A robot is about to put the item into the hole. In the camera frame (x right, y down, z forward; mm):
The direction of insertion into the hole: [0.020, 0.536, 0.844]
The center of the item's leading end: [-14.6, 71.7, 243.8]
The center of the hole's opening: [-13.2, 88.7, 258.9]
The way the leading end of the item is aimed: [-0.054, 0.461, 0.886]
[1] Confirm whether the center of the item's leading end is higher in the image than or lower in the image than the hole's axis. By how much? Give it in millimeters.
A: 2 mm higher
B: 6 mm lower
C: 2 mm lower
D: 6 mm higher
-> D
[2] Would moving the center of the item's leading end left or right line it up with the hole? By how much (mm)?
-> 1 mm right
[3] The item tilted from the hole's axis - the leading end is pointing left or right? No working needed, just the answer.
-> left
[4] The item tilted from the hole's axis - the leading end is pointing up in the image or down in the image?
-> up
